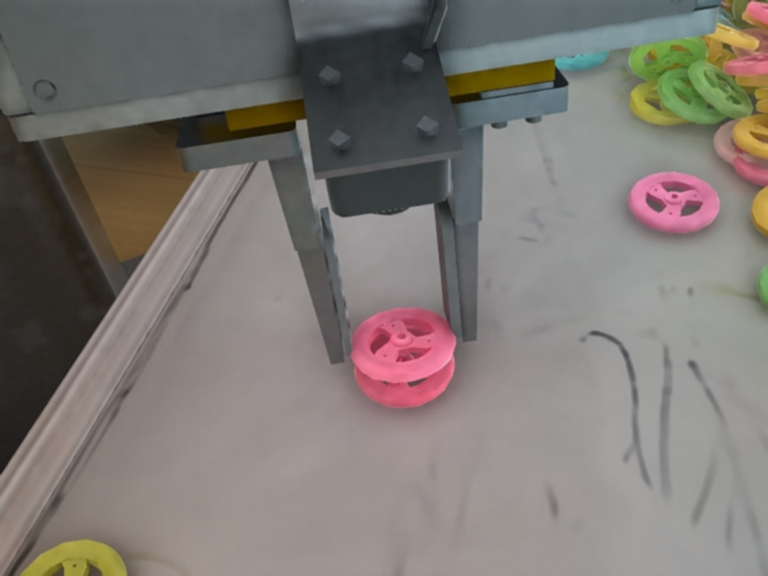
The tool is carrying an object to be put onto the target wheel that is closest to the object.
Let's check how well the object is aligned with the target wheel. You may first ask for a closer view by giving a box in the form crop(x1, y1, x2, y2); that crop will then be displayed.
crop(340, 290, 520, 470)
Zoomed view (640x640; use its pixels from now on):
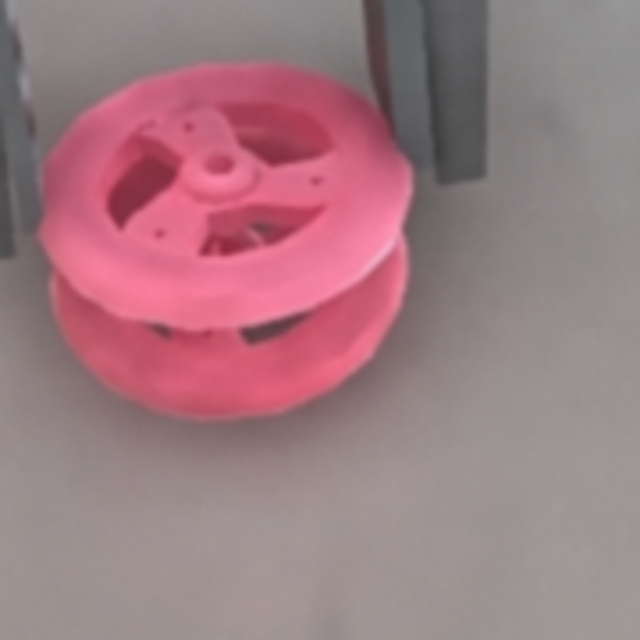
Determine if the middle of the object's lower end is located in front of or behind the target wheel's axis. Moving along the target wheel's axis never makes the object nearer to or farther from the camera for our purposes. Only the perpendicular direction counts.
In front
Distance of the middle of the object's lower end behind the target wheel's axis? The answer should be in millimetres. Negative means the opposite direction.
-5
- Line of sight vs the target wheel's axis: 40 degrees
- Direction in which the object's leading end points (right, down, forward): [0.12, 0.81, 0.58]
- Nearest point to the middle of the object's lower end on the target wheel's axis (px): (213, 167)
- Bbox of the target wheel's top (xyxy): [54, 120, 400, 388]
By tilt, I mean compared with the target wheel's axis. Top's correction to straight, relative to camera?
9° toward the camera.
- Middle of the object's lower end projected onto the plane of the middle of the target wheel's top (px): (237, 295)
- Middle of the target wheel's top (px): (225, 250)
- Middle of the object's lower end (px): (225, 213)
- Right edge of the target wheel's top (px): (399, 225)
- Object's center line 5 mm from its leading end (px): (219, 165)
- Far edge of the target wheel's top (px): (207, 121)
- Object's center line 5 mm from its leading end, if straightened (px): (219, 172)
